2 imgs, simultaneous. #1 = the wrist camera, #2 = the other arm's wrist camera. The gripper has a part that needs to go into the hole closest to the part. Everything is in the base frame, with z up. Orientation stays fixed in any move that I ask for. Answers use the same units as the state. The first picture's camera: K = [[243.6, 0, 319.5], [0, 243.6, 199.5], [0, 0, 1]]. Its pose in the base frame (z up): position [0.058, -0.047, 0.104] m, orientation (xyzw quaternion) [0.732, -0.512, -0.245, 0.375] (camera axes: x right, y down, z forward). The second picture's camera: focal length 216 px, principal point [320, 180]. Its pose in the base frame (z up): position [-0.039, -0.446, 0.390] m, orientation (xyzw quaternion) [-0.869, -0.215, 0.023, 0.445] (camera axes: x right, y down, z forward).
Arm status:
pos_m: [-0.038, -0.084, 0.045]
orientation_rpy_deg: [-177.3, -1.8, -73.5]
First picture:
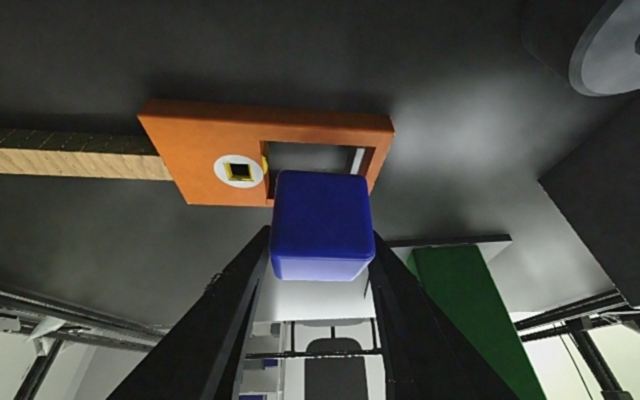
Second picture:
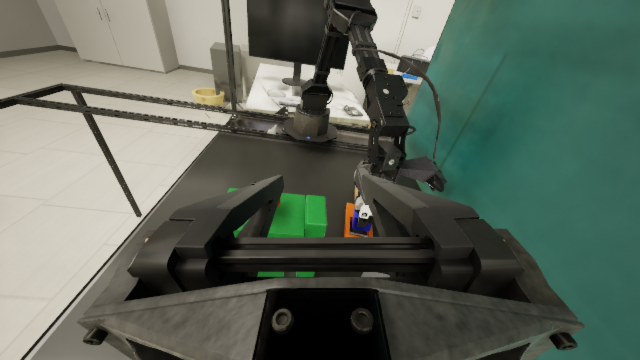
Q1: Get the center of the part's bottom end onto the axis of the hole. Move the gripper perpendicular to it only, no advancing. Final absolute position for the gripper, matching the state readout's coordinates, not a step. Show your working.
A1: Now at [-0.038, -0.084, 0.045]
Move by [-0.001, 0.002, 0.000]
x: -0.038 - 0.001 = -0.039
y: -0.084 + 0.002 = -0.082
z: 0.045 + 0.000 = 0.045
So: [-0.039, -0.082, 0.045]
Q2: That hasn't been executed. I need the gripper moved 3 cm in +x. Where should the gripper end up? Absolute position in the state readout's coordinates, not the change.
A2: [-0.008, -0.084, 0.045]
